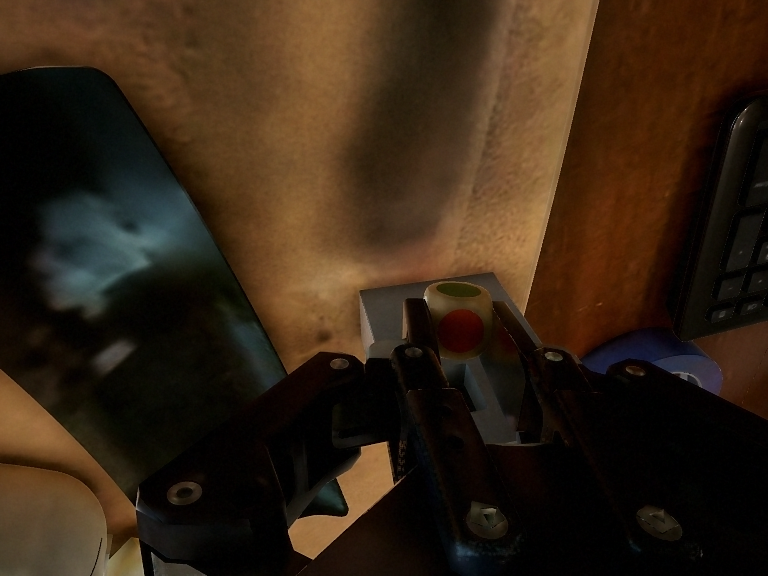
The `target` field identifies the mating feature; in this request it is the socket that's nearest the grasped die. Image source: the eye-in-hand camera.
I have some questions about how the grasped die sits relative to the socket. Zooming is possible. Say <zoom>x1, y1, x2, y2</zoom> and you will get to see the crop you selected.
<zoom>310, 260, 580, 530</zoom>
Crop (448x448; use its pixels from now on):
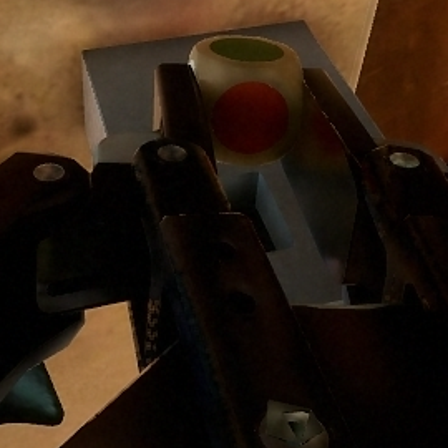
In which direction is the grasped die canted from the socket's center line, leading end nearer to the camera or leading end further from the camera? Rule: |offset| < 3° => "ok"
nearer
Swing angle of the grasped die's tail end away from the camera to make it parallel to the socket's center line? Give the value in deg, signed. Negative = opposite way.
-19.1
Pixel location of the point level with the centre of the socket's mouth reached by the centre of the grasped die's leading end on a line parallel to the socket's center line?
(228, 232)
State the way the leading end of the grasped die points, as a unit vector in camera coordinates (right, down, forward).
[-0.05, 0.95, 0.31]
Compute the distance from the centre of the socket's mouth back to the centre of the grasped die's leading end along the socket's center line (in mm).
27 mm
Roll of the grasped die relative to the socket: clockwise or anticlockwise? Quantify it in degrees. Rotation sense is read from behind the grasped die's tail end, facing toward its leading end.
clockwise, 11.3°
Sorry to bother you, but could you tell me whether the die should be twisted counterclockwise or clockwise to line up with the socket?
Counterclockwise
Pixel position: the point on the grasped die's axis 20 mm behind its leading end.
(245, 53)
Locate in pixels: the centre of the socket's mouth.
(229, 215)
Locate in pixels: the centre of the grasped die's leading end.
(236, 145)
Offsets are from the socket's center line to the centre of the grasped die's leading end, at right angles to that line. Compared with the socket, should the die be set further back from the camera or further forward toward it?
Further back
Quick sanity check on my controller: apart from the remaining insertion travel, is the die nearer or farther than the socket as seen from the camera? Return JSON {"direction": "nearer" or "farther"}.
{"direction": "nearer"}
